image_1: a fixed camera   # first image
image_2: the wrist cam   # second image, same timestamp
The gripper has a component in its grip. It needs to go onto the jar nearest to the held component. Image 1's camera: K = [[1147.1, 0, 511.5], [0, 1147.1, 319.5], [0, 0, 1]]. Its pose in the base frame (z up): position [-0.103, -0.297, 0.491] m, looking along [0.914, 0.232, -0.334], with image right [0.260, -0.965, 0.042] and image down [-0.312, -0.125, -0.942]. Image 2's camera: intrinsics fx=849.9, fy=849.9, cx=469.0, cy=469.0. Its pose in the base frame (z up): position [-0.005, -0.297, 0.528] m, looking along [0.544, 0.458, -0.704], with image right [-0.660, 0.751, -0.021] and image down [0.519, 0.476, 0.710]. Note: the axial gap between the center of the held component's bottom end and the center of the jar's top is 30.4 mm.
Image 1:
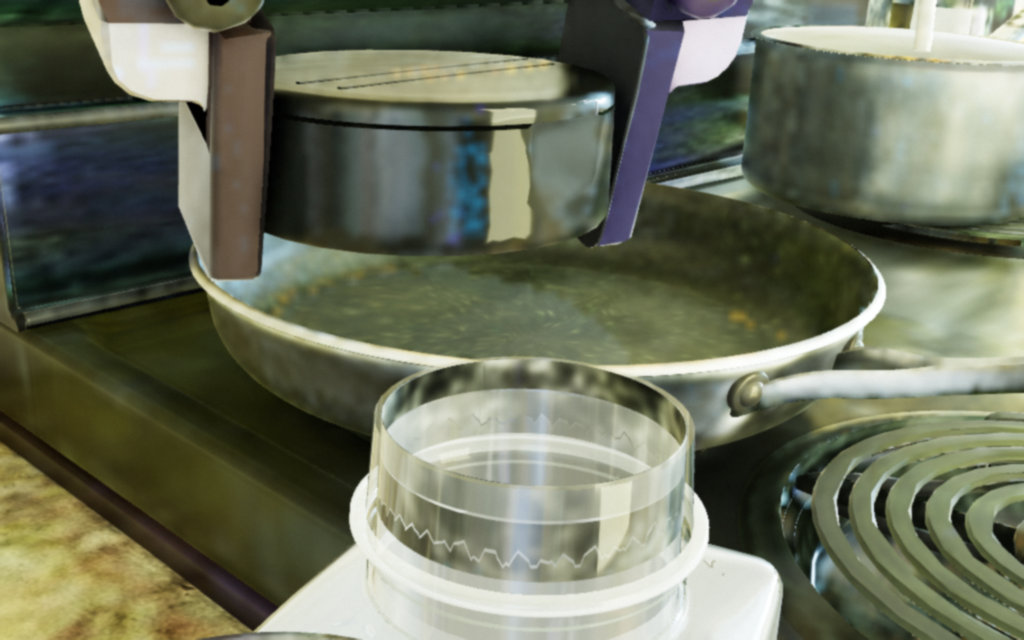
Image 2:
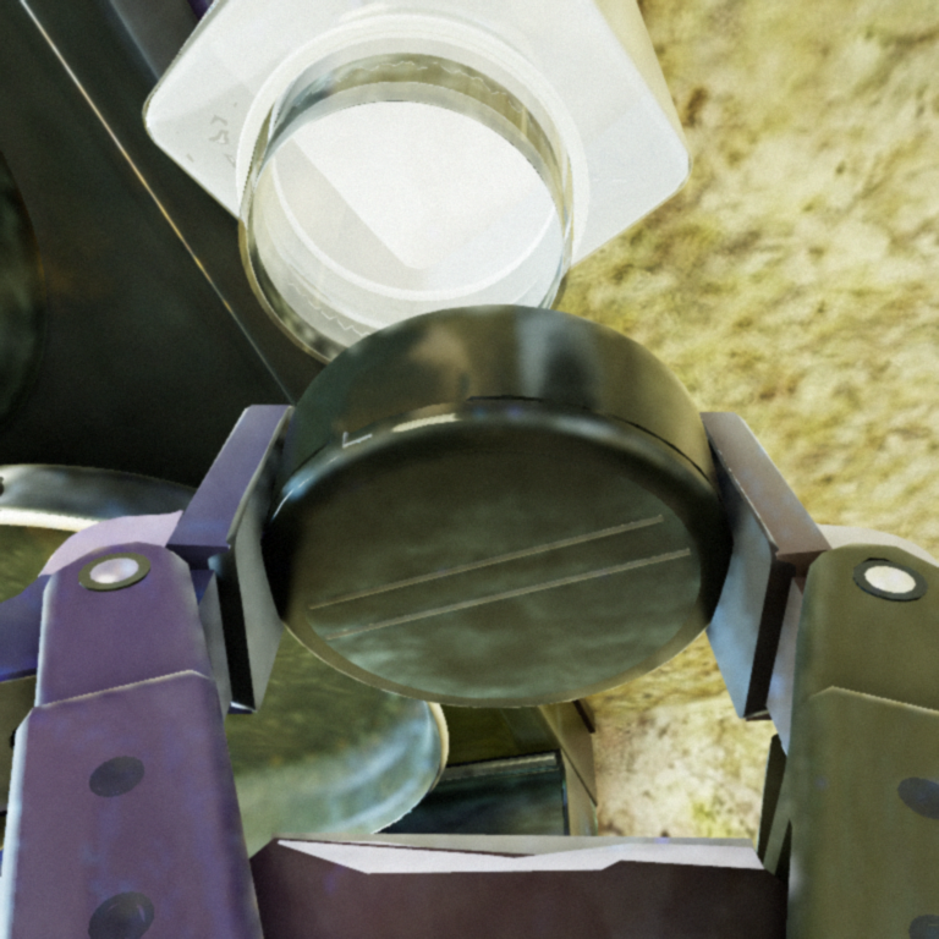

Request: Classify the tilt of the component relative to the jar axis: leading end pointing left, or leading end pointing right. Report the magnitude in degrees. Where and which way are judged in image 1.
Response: 0°
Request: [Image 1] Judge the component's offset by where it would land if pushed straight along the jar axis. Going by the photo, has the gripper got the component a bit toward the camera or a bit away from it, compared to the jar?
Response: A bit away from the camera, 6.7 mm.
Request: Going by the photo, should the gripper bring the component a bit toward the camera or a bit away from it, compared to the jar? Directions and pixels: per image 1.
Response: A bit toward the camera, 6.7 mm.
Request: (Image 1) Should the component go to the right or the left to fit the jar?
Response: It should go to the right.
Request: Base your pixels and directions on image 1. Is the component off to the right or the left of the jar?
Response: It's off to the left.
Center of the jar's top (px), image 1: (534, 414)
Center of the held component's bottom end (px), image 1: (422, 204)
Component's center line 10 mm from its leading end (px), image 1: (423, 137)
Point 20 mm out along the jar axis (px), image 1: (540, 289)
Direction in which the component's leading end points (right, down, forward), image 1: [-0.04, 0.94, 0.34]
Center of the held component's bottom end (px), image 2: (494, 475)
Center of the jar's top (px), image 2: (406, 259)
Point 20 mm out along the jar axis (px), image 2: (394, 342)
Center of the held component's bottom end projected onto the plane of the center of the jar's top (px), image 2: (494, 337)
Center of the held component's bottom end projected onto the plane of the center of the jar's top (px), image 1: (419, 393)
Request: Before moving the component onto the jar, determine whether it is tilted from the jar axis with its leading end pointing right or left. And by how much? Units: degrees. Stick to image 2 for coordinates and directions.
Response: 0°
